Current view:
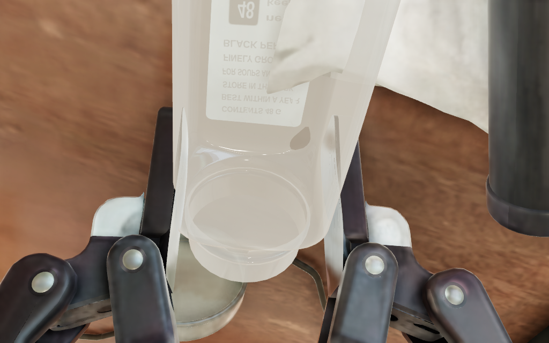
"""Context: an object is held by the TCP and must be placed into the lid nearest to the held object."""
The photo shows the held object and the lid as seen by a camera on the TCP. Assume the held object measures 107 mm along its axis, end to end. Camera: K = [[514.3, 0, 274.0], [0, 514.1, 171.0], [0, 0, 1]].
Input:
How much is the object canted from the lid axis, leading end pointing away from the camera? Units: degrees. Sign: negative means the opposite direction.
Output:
4.1
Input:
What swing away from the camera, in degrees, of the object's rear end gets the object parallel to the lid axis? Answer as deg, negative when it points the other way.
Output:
4.1
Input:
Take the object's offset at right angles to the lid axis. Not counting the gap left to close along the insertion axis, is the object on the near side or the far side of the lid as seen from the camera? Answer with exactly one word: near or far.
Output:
far
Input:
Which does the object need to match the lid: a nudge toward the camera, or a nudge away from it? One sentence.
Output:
It needs a nudge toward the camera.
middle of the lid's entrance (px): (183, 268)
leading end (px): (244, 235)
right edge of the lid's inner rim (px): (245, 273)
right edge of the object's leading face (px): (300, 240)
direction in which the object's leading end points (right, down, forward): [-0.13, 0.72, 0.68]
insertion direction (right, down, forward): [-0.14, 0.77, 0.62]
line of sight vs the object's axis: 39.7 deg
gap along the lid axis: 17.4 mm
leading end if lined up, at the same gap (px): (185, 233)
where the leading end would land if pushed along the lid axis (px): (239, 270)
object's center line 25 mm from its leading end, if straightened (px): (253, 177)
